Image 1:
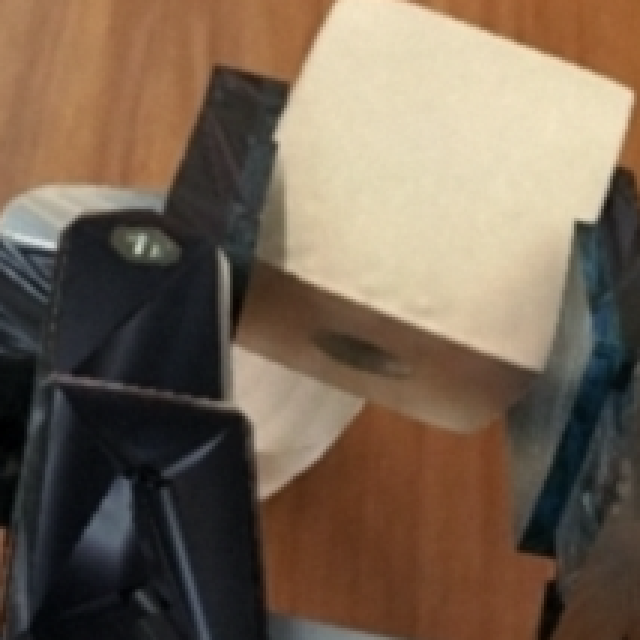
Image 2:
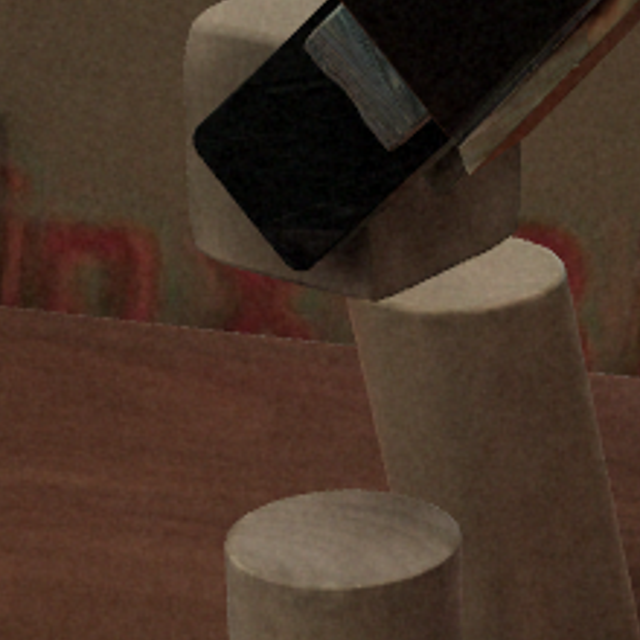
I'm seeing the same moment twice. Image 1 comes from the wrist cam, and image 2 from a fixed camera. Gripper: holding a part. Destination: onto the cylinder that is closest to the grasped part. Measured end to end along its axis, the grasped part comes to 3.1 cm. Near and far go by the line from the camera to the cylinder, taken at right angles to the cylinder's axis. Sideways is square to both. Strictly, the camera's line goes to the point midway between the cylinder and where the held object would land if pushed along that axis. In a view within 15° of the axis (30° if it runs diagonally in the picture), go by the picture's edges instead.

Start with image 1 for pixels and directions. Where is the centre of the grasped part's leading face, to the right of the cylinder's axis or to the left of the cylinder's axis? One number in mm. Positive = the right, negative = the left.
8.2

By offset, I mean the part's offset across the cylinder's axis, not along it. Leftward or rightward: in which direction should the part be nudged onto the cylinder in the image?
Leftward

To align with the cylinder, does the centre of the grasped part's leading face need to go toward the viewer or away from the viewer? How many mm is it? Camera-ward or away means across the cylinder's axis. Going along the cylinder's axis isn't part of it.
toward, 4.0 mm

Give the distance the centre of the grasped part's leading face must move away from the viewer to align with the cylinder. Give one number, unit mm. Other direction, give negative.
-4.0
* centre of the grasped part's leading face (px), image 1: (384, 264)
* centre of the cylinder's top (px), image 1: (266, 339)
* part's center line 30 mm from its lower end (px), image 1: (445, 164)
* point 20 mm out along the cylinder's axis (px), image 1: (282, 297)
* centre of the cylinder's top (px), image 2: (342, 536)
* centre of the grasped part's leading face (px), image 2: (354, 247)
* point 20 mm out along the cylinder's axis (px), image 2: (337, 385)
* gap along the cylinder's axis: 34.1 mm
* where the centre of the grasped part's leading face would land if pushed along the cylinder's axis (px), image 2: (364, 506)
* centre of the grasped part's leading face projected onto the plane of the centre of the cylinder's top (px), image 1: (340, 340)

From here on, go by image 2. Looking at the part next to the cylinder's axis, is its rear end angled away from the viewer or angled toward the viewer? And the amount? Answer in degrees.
away, 1°
